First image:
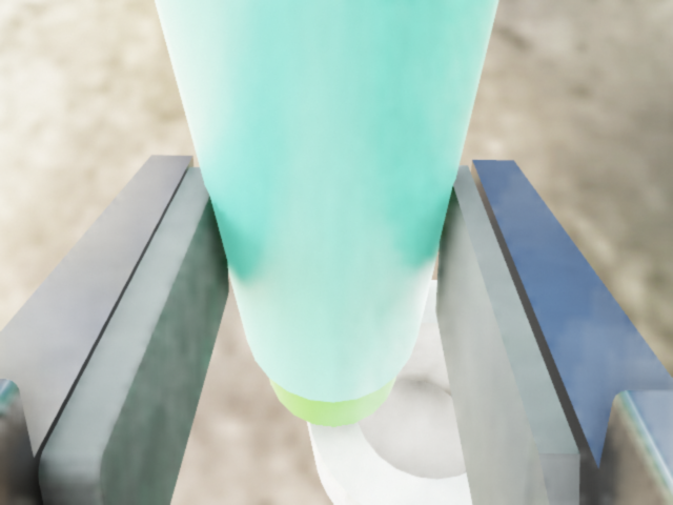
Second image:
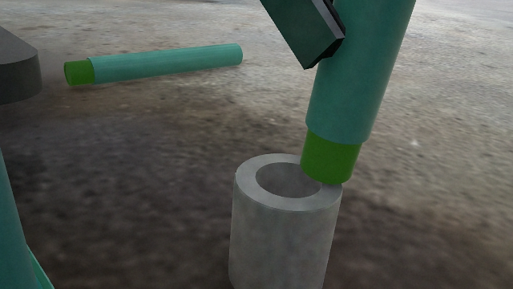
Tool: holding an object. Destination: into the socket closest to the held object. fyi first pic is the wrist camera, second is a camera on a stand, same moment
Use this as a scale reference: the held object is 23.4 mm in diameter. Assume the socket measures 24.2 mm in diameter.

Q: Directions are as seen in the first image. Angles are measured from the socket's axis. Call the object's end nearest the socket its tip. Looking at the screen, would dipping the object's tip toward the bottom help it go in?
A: No
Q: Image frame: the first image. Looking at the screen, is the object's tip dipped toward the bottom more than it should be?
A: Yes
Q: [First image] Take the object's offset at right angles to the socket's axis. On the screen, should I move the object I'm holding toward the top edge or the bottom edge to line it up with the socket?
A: bottom
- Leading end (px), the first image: (332, 365)
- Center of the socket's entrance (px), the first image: (432, 397)
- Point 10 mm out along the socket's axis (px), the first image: (439, 383)
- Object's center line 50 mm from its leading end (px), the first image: (330, 190)
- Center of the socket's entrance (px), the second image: (288, 178)
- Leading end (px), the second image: (325, 169)
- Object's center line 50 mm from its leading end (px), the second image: (362, 38)
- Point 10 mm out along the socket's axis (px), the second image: (292, 154)
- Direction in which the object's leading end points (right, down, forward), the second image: [-0.15, 0.85, 0.51]
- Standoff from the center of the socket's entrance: 0.0010 m
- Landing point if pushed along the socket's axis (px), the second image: (324, 171)
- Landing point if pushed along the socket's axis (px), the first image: (332, 366)
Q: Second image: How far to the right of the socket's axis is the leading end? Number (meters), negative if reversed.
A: 0.0126
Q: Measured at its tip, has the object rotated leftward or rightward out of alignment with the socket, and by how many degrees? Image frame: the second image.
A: Leftward, 5°
